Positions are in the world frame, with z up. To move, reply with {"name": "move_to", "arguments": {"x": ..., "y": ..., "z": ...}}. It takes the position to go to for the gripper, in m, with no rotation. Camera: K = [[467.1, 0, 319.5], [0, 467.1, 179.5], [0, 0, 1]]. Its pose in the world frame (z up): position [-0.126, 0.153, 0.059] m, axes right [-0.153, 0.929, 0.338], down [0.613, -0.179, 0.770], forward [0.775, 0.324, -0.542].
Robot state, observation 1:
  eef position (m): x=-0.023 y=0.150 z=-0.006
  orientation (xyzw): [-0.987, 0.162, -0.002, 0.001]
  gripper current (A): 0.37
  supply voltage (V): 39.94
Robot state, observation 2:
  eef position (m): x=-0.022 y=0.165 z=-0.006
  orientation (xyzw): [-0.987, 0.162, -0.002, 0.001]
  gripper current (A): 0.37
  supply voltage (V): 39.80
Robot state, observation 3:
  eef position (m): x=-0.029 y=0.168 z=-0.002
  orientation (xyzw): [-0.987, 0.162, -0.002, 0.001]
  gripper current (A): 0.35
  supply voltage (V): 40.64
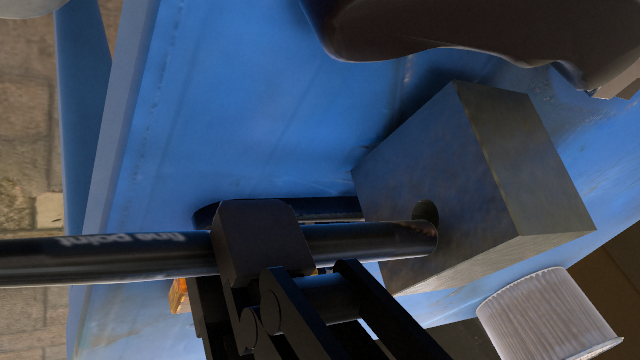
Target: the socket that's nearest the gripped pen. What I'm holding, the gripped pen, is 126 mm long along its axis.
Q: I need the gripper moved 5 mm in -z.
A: {"name": "move_to", "arguments": {"x": -0.029, "y": 0.168, "z": -0.007}}

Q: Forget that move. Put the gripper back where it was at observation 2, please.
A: {"name": "move_to", "arguments": {"x": -0.022, "y": 0.165, "z": -0.006}}

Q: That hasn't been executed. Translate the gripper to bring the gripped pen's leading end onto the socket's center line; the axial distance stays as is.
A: {"name": "move_to", "arguments": {"x": -0.030, "y": 0.168, "z": -0.009}}
